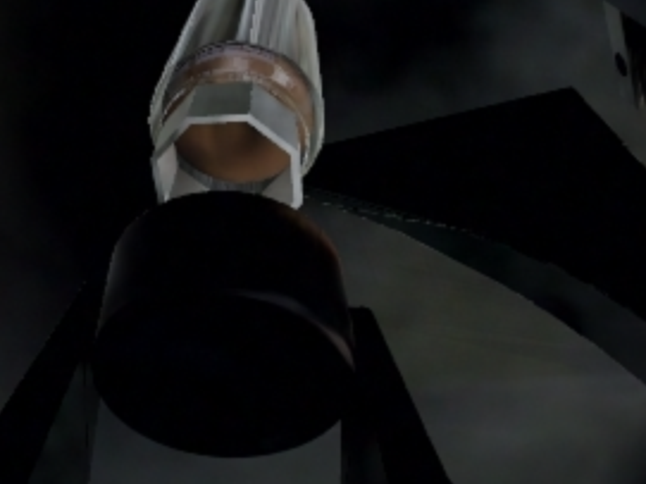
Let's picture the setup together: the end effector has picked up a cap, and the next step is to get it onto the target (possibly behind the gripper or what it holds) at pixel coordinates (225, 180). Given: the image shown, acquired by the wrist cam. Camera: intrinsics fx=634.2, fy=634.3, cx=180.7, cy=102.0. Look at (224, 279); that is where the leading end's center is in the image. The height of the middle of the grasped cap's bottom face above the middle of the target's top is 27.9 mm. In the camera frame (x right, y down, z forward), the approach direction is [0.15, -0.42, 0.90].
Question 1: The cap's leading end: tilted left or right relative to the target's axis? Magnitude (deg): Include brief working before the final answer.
Leading end at (224, 279)
10 mm back along its center line: (223, 330)
If it were straight, that would be at (218, 324)
The difference has a component of 6.0 px right
At about 6.89 px/mm, that's 6.0 / 6.89 = 0.9 mm
Its back end leans asin(0.9 / 10) = 5° that way, so its leading end points left
Answer: left, 5 deg

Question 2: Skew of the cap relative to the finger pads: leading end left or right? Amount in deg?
left, 2 deg

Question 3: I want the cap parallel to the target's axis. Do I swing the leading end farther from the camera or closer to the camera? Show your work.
If it were straight, the cap would be seen about 41° from end-on
It's seen about 47° from end-on
Its back end leans 47 - 41 = 6° farther from the camera, so its leading end points closer to the camera
Answer: farther

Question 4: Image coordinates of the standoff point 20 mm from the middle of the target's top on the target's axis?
(214, 242)

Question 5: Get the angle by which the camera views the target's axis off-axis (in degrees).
32 deg

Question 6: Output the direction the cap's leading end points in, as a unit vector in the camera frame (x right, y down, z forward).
[0.07, -0.52, 0.85]

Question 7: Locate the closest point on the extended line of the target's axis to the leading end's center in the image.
(209, 272)

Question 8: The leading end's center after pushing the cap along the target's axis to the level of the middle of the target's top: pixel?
(237, 185)
